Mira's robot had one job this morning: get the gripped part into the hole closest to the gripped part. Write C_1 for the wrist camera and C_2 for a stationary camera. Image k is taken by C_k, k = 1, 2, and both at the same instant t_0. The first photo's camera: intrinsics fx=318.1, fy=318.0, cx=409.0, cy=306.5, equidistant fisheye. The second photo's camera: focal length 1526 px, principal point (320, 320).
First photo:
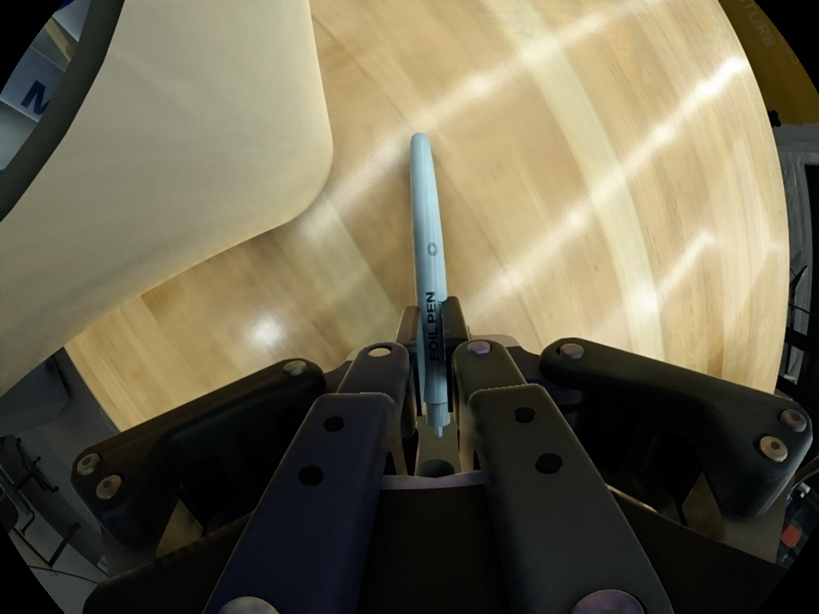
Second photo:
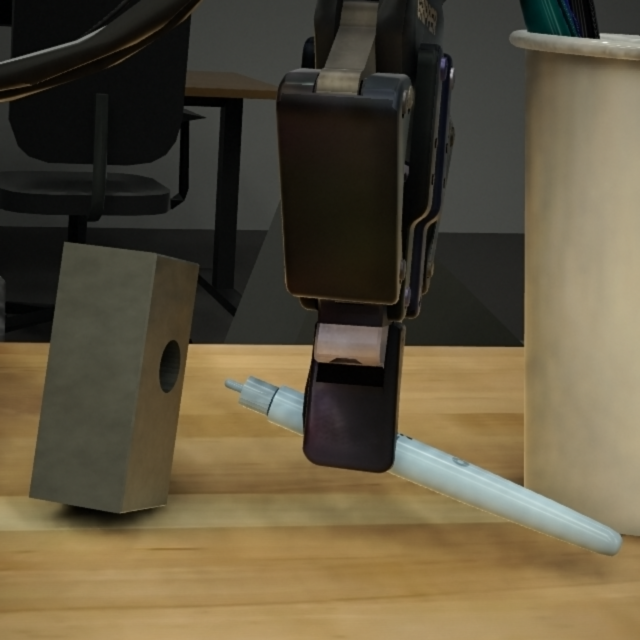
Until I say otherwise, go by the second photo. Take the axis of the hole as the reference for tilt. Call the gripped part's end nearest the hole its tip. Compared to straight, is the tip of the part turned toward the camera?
Yes

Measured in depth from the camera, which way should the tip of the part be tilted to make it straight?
Away from the camera

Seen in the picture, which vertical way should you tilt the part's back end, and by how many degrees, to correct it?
Up, 14°

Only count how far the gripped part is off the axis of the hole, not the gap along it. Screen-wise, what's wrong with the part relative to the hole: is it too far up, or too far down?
It's too far down on the screen.

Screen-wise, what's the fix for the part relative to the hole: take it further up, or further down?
Take it further up on the screen.
